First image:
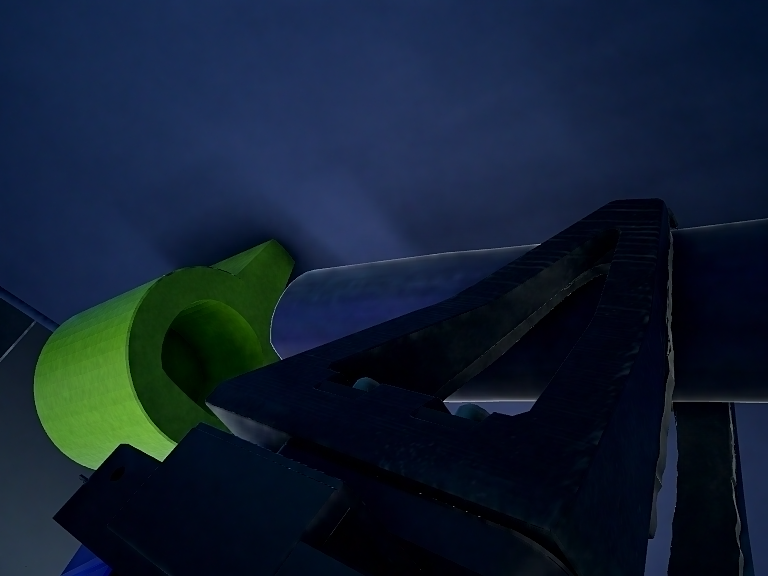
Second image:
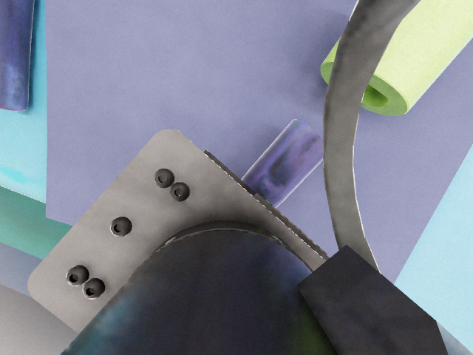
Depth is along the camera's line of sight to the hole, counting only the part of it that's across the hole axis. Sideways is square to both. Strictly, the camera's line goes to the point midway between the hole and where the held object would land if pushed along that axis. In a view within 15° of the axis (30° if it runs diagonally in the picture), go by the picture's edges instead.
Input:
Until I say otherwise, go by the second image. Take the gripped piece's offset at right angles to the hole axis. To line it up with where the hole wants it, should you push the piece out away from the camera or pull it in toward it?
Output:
Pull in

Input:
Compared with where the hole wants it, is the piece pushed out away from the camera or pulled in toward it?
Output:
Pushed out

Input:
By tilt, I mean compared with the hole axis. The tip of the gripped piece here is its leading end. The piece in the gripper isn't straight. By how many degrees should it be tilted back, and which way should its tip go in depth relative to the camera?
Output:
6.9°, tip toward the camera

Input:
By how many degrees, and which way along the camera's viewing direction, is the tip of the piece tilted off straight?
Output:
6.9° away from the camera

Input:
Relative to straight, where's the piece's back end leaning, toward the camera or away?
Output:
It's leaning toward the camera.

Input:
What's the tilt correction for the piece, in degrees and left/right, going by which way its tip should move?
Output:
6.0° left

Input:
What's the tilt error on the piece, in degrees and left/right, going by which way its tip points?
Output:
6.0° right

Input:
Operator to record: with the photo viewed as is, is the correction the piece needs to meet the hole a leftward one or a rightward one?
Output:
Rightward

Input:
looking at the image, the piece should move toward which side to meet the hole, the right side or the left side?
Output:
the right side
